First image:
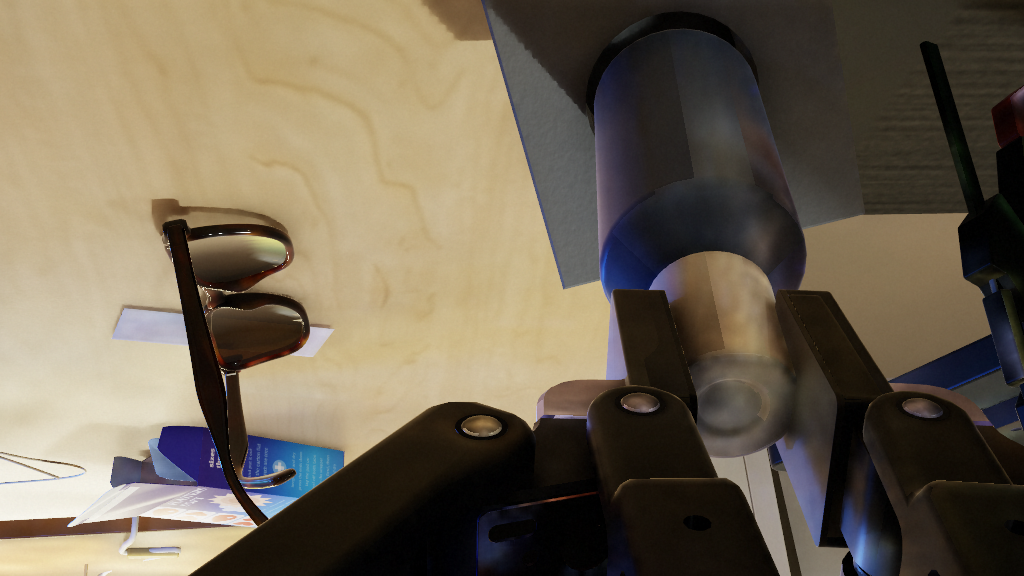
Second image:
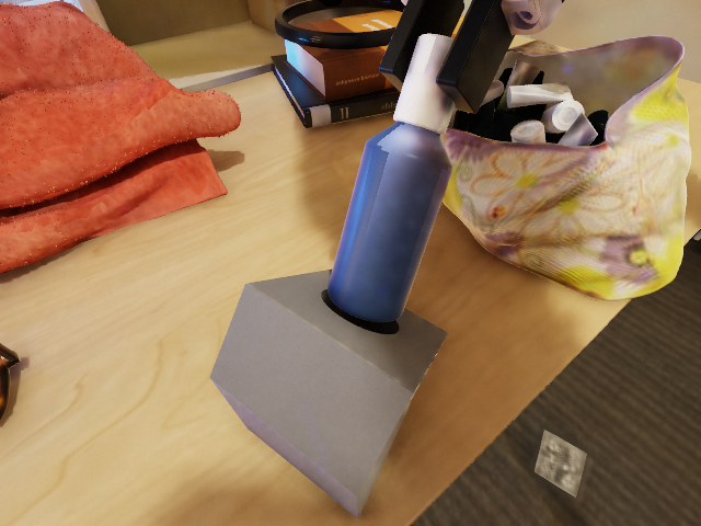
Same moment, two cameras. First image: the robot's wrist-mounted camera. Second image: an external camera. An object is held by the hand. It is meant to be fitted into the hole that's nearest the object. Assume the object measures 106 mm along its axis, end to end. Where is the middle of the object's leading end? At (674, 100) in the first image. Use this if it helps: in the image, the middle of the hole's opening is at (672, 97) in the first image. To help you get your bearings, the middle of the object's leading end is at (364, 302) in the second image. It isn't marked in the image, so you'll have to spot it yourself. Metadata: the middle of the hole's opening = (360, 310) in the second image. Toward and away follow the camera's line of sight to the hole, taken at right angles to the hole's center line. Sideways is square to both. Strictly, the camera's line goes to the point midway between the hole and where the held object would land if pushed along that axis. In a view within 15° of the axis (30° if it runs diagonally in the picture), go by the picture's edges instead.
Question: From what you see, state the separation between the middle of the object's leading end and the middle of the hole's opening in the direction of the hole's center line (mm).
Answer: 3.8 mm
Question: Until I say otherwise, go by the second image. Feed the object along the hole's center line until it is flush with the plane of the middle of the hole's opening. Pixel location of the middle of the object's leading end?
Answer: (360, 309)
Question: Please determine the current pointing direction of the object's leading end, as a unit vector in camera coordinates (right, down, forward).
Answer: [-0.27, 0.90, 0.35]
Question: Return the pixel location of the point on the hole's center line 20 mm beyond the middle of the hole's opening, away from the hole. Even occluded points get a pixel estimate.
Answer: (378, 271)
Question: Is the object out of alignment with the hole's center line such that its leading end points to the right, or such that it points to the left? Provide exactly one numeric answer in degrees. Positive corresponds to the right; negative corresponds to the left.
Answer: 6
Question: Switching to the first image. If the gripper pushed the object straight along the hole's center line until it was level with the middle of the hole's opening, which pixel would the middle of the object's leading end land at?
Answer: (672, 95)
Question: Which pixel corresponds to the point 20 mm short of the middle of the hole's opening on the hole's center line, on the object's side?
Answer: (684, 121)
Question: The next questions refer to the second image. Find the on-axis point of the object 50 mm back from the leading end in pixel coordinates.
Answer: (399, 197)
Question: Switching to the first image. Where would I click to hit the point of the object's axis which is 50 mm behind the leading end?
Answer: (698, 214)
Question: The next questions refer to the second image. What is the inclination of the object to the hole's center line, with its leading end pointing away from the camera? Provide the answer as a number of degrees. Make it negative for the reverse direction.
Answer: 8
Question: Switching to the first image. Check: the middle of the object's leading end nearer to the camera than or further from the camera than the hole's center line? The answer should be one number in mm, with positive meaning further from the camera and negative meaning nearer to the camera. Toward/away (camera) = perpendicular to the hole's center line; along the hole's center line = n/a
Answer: -0.3
